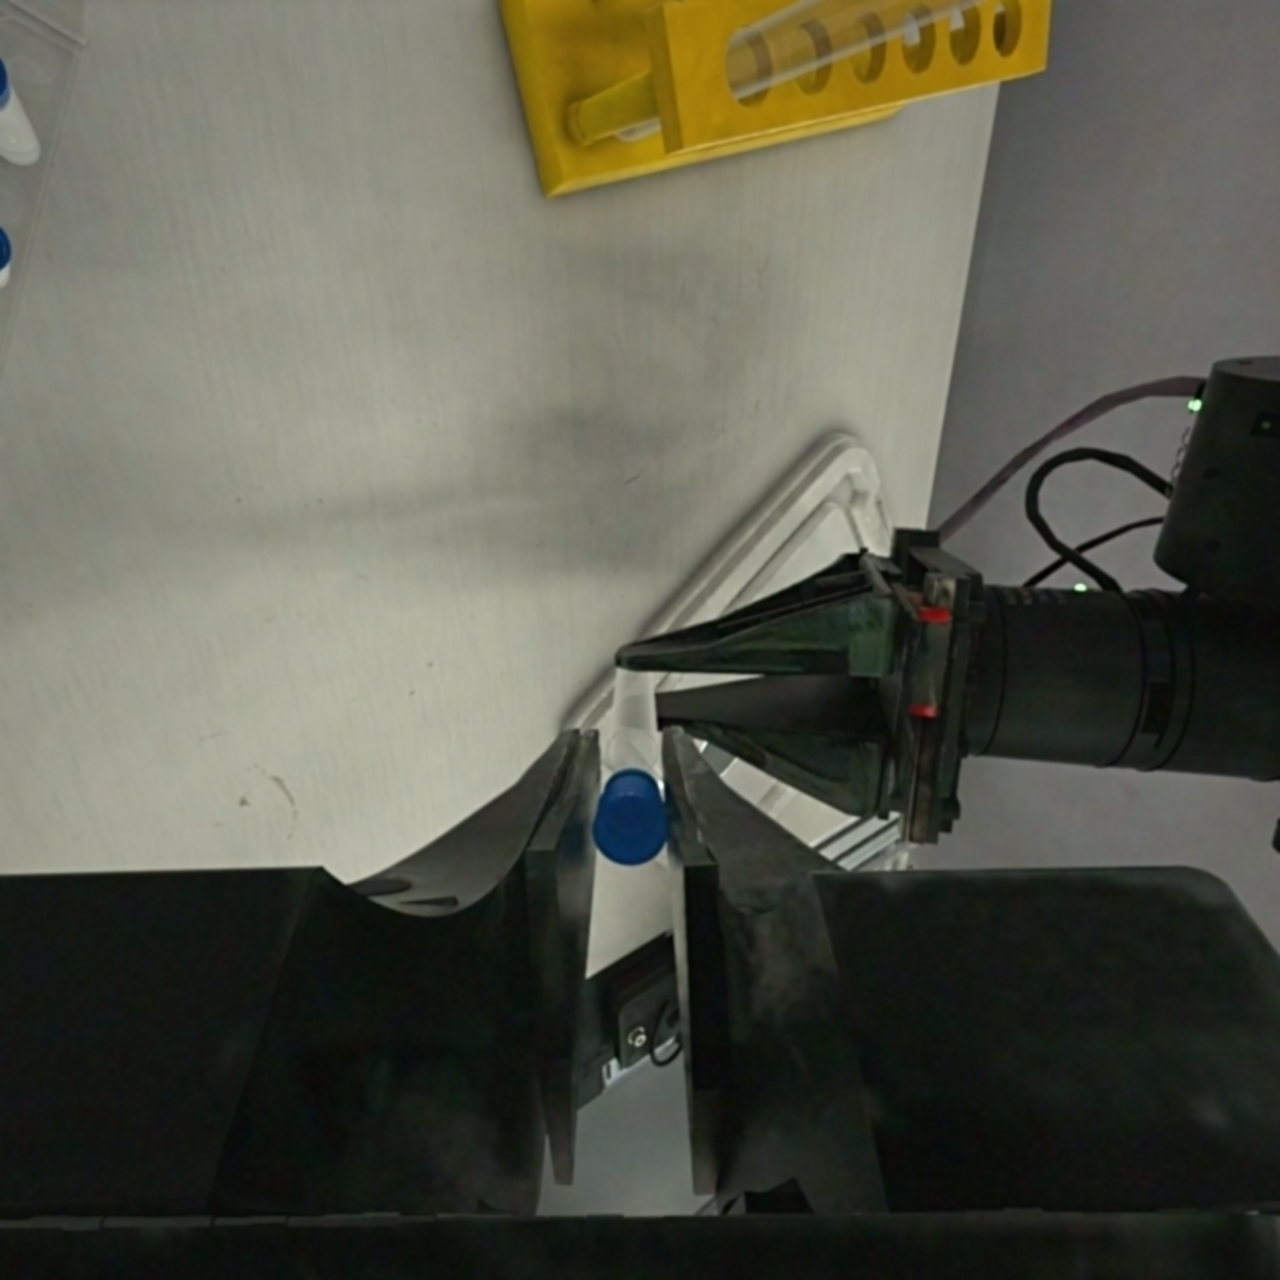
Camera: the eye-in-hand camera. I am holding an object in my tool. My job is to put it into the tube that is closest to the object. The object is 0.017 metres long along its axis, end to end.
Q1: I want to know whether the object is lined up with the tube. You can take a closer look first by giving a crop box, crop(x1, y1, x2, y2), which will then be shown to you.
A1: crop(520, 640, 740, 860)
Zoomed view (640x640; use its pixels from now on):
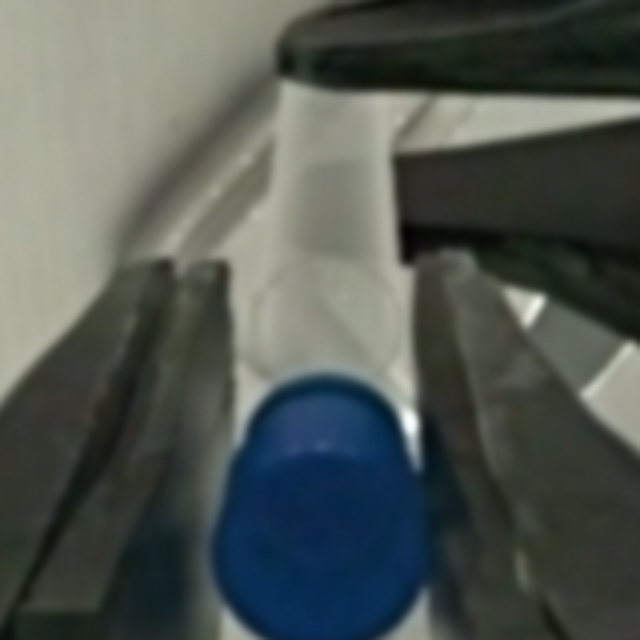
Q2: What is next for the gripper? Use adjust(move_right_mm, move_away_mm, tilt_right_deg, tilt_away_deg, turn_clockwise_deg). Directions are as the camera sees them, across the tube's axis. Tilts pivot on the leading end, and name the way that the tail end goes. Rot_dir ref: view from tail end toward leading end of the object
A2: adjust(0.1, 4.6, 1, 4, 0)
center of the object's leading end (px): [325, 443]
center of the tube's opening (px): [328, 328]
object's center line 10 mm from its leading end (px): [322, 507]
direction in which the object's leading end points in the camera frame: [0.01, -0.18, 0.98]
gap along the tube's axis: 29 mm
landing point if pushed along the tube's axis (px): [329, 275]
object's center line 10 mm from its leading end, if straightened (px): [324, 517]
